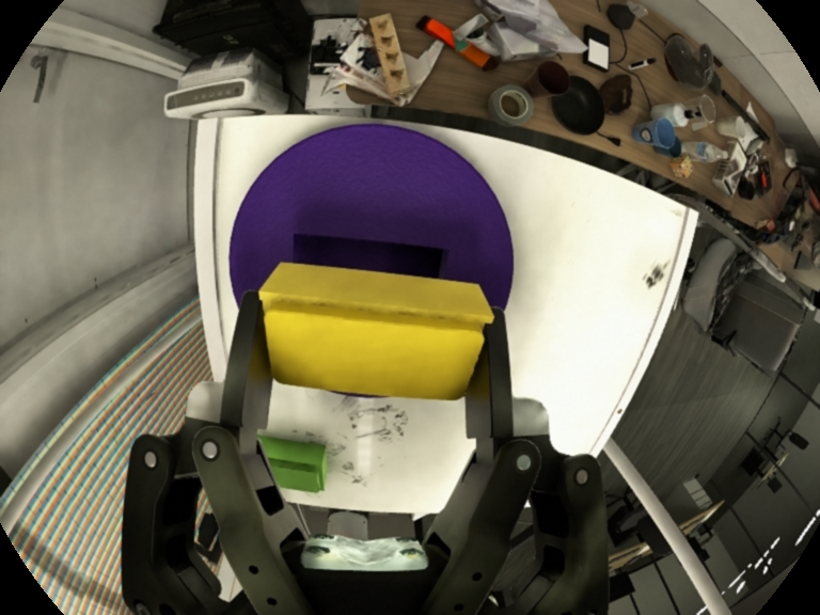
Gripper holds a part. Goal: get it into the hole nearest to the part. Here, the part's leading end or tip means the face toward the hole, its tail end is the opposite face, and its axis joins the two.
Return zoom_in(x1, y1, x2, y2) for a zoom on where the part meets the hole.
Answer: zoom_in(240, 100, 550, 410)
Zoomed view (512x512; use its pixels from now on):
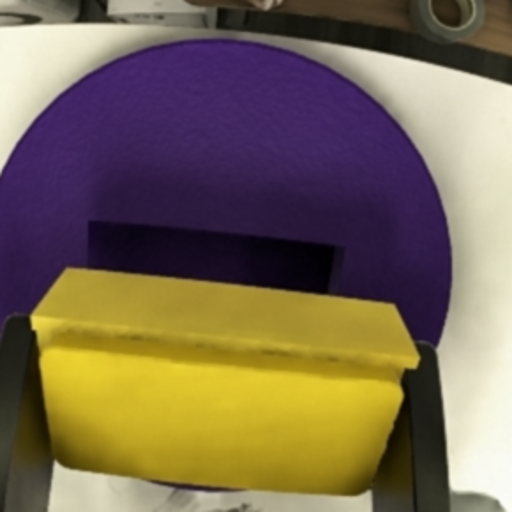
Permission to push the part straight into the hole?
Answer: Not yet. Tilt the part's tail end 8 degrees toward the camera, pivoting on its leading end. Move the part 5.2 mm left. Then push it straight in.
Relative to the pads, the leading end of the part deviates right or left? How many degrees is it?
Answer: 1 degree right
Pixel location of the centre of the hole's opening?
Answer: (209, 296)
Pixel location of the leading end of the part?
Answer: (223, 355)
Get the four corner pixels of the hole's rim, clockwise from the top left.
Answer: (88, 220), (345, 246), (324, 367), (87, 343)
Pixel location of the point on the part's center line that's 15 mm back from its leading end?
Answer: (218, 400)
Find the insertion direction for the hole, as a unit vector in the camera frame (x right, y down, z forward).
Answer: [-0.05, -0.40, 0.91]
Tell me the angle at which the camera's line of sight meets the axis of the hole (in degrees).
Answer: 19
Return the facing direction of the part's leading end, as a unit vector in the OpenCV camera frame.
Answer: [-0.04, -0.52, 0.85]
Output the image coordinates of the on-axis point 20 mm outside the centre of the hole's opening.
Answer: (203, 324)
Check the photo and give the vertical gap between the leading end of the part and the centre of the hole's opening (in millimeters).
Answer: 34.9
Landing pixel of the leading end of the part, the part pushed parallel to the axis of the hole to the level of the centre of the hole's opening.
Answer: (229, 298)
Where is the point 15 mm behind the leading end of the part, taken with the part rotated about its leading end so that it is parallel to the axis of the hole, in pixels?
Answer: (219, 391)
